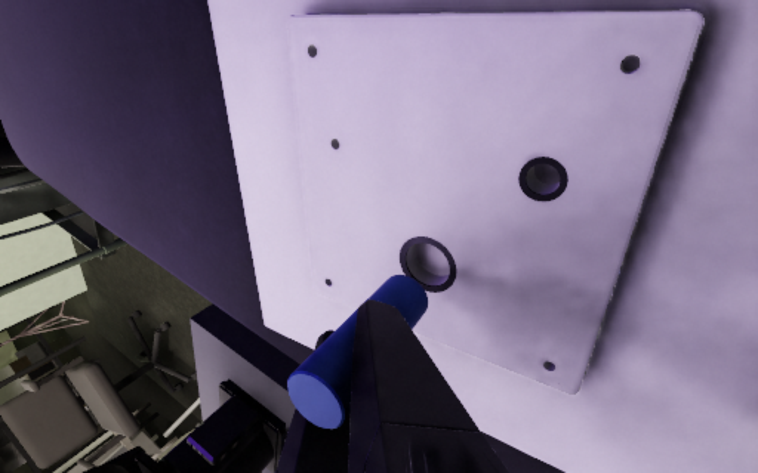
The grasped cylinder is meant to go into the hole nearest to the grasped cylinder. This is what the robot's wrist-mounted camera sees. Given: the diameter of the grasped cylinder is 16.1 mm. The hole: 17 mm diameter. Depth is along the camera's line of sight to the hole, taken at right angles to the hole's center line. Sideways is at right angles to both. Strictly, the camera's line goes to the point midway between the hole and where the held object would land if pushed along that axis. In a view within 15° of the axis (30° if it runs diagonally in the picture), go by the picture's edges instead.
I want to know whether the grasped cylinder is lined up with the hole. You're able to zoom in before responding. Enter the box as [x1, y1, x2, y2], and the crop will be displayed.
[280, 180, 500, 400]
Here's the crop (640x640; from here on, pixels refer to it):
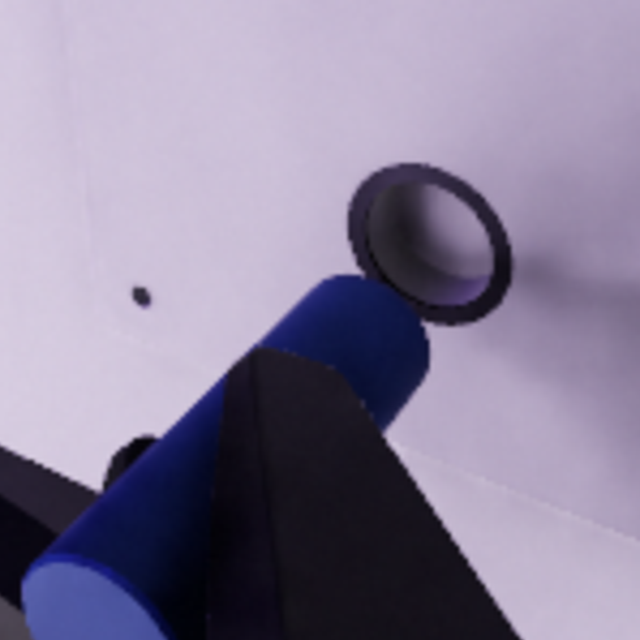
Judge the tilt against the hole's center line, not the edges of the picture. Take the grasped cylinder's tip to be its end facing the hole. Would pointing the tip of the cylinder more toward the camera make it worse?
No
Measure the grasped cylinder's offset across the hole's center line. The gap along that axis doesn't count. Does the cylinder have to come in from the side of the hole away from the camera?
Yes
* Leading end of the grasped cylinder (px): (365, 336)
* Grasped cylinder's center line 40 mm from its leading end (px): (164, 567)
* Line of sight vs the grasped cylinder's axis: 40°
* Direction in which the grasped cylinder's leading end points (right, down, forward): [0.48, -0.37, 0.80]
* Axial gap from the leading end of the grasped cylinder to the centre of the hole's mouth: 15.3 mm
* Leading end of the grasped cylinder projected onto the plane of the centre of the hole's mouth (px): (424, 272)
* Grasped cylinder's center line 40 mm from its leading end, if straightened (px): (145, 575)
